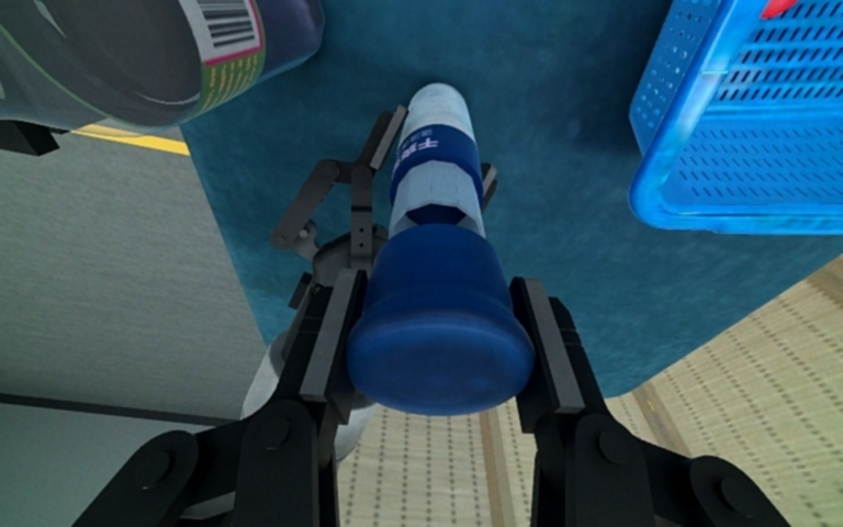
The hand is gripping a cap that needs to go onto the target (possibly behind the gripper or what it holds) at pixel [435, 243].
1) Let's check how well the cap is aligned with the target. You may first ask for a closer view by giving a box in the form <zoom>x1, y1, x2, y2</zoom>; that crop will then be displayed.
<zoom>300, 140, 580, 420</zoom>
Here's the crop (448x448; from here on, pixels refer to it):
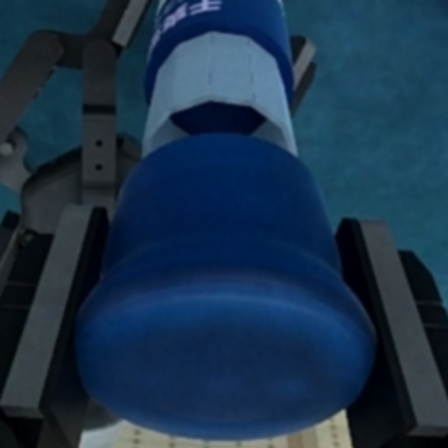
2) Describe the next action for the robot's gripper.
It's lined up and straight, so slide it straight on.
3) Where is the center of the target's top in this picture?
[217, 164]
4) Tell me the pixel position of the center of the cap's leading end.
[219, 219]
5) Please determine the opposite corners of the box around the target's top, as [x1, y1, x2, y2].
[140, 94, 297, 219]
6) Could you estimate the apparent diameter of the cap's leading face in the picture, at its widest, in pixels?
207 px
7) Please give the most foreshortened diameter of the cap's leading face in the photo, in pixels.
150 px
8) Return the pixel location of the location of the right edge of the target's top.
[296, 164]
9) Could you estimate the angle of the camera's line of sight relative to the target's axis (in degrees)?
38.5°
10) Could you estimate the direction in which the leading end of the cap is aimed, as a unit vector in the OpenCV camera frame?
[0.03, -0.65, 0.76]
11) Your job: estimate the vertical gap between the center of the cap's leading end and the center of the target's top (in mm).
19.5 mm
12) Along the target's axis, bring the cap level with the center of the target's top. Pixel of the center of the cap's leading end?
[219, 164]
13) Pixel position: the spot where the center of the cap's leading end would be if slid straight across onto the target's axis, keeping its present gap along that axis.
[216, 219]
